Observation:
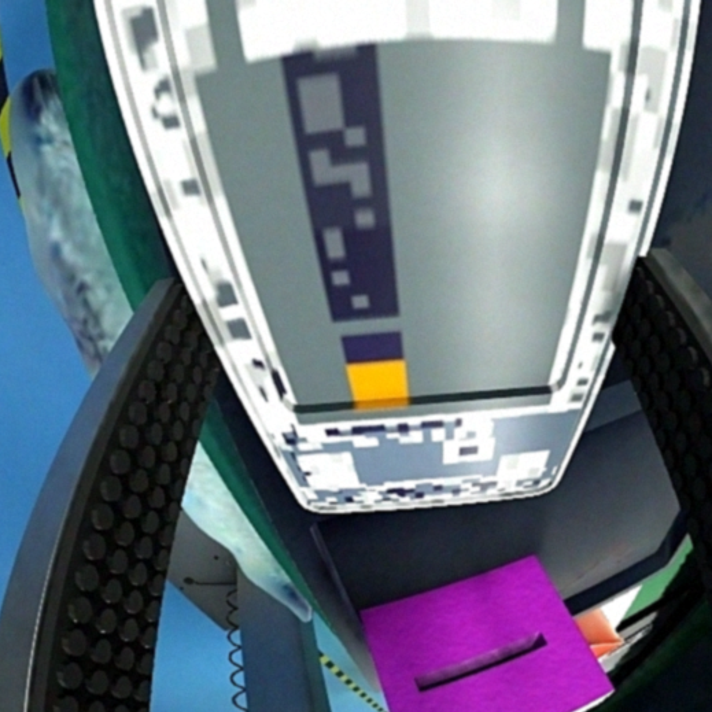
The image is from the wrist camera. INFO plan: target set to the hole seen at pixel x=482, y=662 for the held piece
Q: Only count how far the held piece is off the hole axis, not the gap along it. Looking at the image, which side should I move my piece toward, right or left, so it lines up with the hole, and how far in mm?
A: Right, 25.6 mm
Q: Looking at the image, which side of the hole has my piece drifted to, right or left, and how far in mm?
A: Left, 25.6 mm
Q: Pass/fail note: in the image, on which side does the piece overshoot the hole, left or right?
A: Left
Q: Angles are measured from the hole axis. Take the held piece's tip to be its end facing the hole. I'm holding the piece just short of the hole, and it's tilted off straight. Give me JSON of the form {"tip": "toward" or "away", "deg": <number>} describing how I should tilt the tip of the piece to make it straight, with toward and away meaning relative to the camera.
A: {"tip": "toward", "deg": 13}
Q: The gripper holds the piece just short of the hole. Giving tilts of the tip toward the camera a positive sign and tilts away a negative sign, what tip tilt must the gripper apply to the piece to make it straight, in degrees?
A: +13°
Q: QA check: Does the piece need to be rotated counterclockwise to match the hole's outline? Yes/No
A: Yes
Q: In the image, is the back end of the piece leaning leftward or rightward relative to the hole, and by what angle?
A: Rightward, 3°
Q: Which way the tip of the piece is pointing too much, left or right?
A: It points too much to the left.
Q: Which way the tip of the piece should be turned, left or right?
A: It should be turned to the right.
